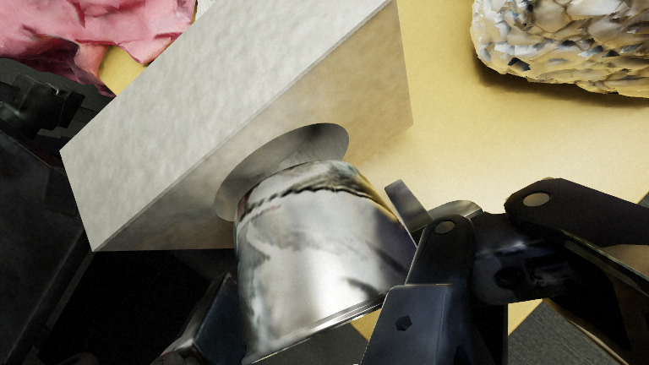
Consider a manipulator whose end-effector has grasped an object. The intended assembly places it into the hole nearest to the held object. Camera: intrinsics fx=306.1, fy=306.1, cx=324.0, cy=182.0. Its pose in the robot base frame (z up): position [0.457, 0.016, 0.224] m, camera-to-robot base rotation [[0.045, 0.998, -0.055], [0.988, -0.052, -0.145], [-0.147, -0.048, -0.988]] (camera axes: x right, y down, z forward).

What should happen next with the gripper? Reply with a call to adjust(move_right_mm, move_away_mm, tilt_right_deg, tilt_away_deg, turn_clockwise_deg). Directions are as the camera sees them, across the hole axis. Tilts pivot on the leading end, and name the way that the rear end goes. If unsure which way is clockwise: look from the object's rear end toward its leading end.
adjust(0.0, 0.2, 11, 4, 0)
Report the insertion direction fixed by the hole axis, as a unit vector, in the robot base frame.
[-0.81, -0.54, -0.22]
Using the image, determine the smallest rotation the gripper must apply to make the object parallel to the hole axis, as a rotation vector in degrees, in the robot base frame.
[-5, 4, 9]
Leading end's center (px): (298,195)
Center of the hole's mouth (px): (287,177)
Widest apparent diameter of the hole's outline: 154 px
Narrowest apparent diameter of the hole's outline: 65 px
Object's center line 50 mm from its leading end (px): (340,306)
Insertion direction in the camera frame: [-0.54, -0.77, 0.34]
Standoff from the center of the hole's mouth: 1.04 cm
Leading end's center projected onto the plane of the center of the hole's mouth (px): (286,177)
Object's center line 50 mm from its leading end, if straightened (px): (362,294)
